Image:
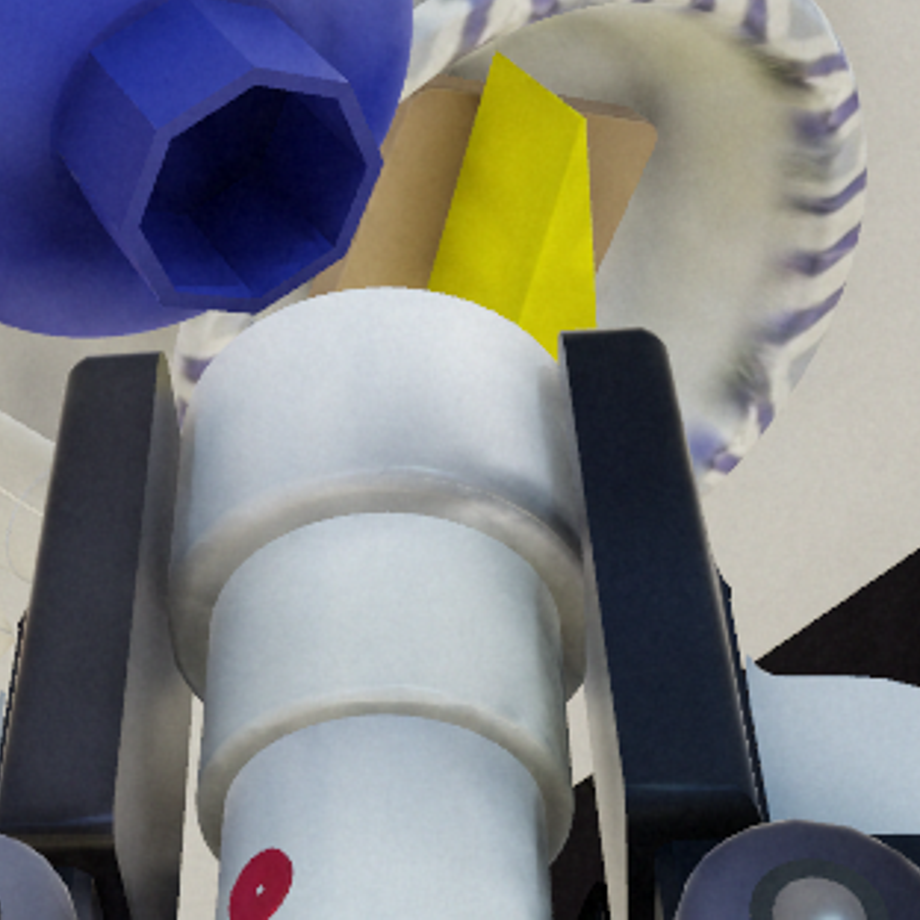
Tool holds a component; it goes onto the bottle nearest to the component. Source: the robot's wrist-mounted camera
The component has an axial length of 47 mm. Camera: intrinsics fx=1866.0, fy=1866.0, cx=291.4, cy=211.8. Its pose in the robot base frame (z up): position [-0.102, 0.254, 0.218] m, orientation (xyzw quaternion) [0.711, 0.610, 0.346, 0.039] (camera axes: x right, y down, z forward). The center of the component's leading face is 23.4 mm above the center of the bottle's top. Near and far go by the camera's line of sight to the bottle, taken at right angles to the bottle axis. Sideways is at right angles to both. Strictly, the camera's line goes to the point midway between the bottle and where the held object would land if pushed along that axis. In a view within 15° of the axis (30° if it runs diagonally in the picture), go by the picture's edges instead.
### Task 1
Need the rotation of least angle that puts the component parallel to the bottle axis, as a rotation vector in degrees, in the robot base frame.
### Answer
[-28, -3, 0]
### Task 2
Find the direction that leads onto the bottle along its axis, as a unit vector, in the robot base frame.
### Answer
[0.00, 0.00, -1.00]
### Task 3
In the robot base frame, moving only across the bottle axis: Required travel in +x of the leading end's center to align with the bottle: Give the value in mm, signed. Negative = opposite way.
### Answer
-6.4
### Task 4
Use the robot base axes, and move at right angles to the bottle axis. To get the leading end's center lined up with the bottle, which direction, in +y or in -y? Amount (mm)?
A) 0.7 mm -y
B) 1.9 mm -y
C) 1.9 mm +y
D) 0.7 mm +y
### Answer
C
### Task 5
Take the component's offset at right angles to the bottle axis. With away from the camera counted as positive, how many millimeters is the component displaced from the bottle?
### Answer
4.4 mm
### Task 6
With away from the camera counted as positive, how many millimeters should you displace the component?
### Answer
-4.4 mm
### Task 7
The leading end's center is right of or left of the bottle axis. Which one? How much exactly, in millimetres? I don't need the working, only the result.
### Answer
5.0 mm left
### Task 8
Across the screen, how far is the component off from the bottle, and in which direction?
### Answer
5.0 mm to the left
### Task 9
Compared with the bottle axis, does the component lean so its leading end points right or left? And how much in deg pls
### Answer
25° right
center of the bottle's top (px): (257, 196)
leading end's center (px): (381, 442)
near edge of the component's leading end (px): (282, 303)
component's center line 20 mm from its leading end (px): (387, 668)
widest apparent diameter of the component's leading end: 398 px
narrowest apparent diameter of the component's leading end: 297 px
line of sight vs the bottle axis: 40°
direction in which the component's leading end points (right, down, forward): [0.02, -0.58, 0.82]
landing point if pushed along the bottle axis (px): (238, 271)
